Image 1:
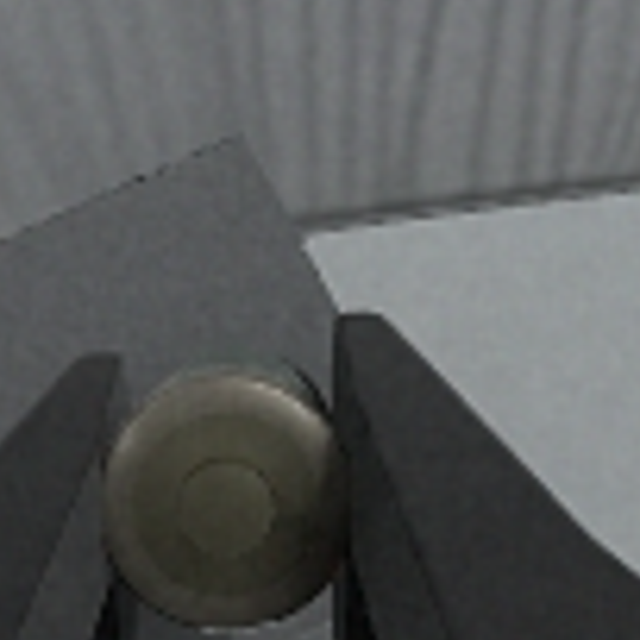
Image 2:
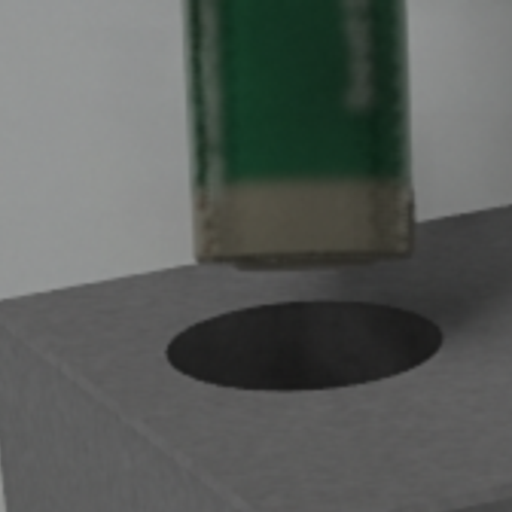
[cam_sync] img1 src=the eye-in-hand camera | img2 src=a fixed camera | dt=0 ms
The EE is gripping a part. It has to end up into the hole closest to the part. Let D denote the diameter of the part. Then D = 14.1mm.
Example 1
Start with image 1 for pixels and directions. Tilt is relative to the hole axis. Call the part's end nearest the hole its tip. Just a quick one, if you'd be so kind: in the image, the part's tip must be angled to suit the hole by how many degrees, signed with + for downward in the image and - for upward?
+20°

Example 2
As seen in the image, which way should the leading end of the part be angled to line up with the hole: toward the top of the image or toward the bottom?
bottom

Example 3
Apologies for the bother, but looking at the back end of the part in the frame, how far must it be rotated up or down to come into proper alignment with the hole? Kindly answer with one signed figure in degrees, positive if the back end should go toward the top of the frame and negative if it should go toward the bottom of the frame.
+20°
